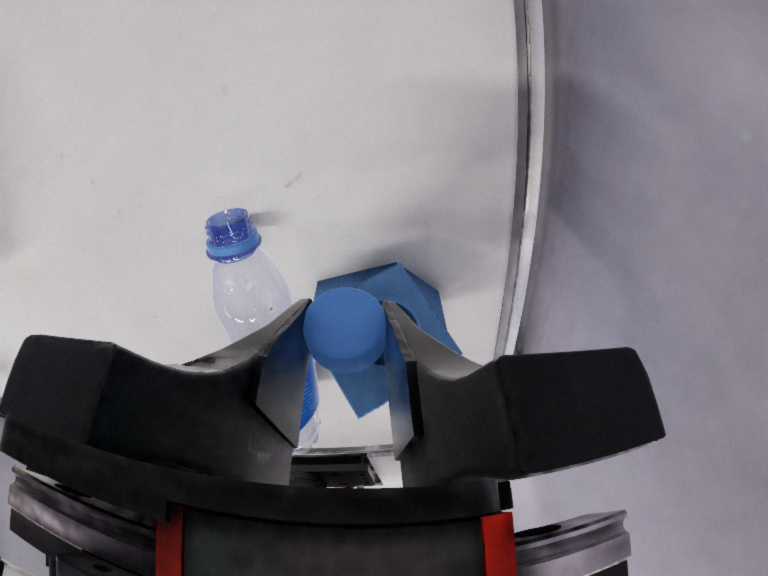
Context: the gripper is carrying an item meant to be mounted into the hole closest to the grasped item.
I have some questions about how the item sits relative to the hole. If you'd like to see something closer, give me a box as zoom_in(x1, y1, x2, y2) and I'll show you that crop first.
zoom_in(240, 230, 500, 490)
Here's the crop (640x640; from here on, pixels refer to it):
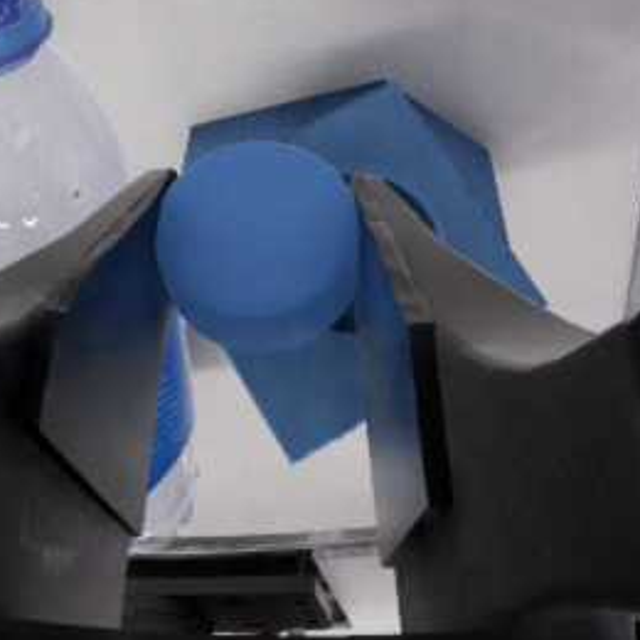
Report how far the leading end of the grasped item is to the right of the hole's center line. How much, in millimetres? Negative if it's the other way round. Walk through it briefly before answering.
Leading end at (262, 260), hole at (356, 245)
Gap along the axis ≈ 33.0 mm
Pushed straight in, it lands at (277, 299)
Its miss has a component of 78.5 px to the left
Scale that way ≈ 4.92 px/mm
Offset = 78.5 / 4.92 = 16.0 mm
=> -16.0
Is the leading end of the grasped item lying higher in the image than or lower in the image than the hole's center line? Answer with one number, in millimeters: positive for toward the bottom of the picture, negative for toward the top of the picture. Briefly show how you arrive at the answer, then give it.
Leading end at (262, 260), hole at (356, 245)
Gap along the axis ≈ 33.0 mm
Pushed straight in, it lands at (277, 299)
Its miss has a component of 54.3 px toward the bottom of the picture
Scale that way ≈ 4.79 px/mm
Offset = 54.3 / 4.79 = 11.3 mm
=> 11.3
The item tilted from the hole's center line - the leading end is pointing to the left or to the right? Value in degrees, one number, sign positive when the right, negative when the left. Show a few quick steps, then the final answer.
Leading end at (262, 260)
10 mm back along its center line: (256, 231)
If it were straight, that would be at (256, 245)
The difference has a component of 0.7 px to the left
At about 6.49 px/mm, that's 0.7 / 6.49 = 0.1 mm
Its tail end leans asin(0.1 / 10) = 1° that way, so its leading end points to the right
=> 1
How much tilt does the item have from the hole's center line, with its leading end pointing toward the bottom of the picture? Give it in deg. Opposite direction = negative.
13
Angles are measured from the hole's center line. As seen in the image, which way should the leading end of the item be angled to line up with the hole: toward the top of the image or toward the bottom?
top
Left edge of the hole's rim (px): (267, 244)
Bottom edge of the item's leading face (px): (257, 353)
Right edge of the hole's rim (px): (444, 245)
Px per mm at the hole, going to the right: 4.9
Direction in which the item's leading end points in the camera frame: [0.00, 0.57, 0.82]
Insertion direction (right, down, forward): [-0.02, 0.37, 0.93]
